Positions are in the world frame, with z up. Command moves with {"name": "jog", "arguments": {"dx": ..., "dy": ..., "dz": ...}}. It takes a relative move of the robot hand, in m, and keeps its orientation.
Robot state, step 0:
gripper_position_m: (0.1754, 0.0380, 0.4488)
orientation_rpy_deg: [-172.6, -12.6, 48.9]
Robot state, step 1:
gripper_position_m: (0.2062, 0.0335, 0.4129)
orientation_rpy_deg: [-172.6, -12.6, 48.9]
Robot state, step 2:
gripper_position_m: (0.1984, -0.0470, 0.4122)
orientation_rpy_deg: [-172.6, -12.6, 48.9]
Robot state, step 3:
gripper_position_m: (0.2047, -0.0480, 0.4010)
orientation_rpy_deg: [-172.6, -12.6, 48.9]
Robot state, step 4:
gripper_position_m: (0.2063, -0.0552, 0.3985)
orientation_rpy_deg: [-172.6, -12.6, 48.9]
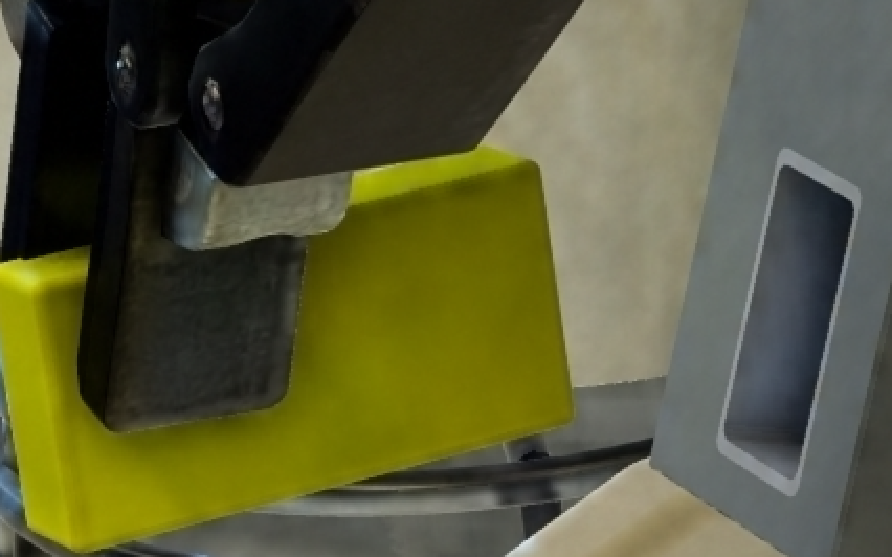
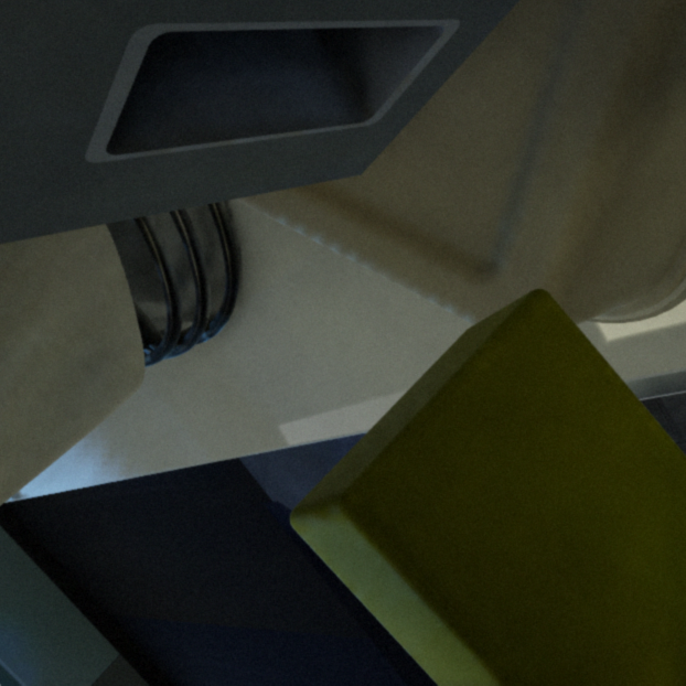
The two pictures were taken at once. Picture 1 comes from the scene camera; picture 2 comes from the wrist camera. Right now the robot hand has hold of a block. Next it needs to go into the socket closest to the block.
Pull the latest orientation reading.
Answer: [-172.6, -12.6, 48.9]
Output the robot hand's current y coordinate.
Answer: -0.0552 m
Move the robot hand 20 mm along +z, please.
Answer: {"name": "jog", "arguments": {"dx": 0.0000, "dy": 0.0000, "dz": 0.0200}}
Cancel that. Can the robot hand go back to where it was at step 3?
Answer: {"name": "jog", "arguments": {"dx": -0.0016, "dy": 0.0072, "dz": 0.0025}}
